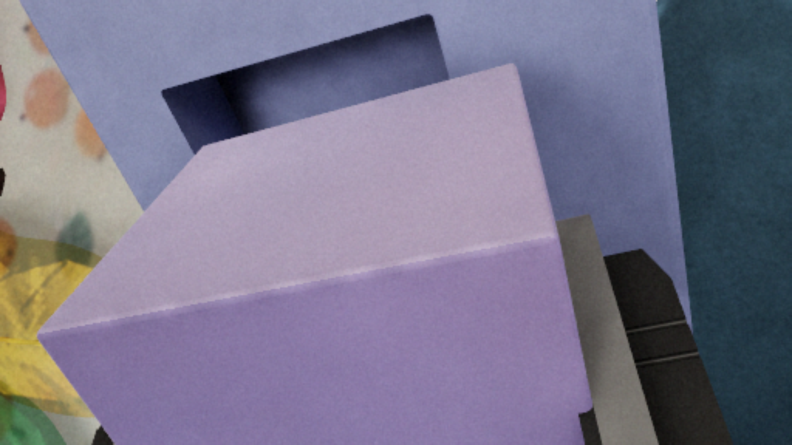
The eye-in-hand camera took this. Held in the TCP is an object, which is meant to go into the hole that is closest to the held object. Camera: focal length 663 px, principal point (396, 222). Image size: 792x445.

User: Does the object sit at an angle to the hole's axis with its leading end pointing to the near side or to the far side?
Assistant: far side
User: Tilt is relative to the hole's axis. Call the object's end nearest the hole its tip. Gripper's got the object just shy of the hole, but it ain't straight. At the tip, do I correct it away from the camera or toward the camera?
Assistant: Toward
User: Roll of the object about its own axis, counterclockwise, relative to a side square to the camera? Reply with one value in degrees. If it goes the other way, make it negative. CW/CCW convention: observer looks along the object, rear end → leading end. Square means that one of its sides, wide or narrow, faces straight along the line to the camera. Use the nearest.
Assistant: +25
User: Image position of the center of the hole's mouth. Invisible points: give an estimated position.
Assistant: (338, 178)
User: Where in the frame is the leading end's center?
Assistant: (397, 241)
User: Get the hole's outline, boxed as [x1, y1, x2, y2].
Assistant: [160, 12, 500, 301]
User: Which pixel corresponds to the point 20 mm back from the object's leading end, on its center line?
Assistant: (386, 311)
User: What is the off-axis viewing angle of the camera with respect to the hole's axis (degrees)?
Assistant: 31 degrees
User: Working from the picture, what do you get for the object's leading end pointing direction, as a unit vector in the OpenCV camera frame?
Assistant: [0.08, -0.49, 0.87]
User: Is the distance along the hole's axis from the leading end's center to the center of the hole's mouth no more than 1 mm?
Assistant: no
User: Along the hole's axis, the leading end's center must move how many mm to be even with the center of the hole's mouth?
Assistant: 18 mm
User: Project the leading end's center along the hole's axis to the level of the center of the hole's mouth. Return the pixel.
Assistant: (407, 189)
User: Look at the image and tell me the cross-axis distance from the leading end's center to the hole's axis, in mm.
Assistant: 14 mm
